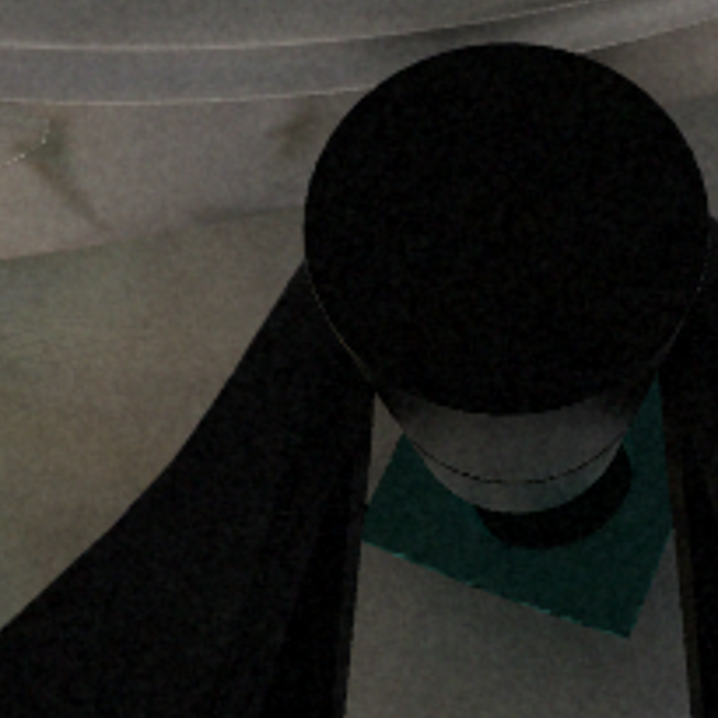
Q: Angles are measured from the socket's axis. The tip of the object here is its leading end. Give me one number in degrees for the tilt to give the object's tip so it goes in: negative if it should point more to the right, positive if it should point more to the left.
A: -3.9°
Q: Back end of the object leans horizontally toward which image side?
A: Right
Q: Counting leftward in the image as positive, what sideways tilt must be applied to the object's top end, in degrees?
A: 3.9°
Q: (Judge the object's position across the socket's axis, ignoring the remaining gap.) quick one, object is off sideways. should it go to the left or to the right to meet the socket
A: to the right
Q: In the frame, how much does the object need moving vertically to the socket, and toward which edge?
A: 3.2 mm, toward the bottom edge
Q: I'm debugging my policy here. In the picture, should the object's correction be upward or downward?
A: Downward
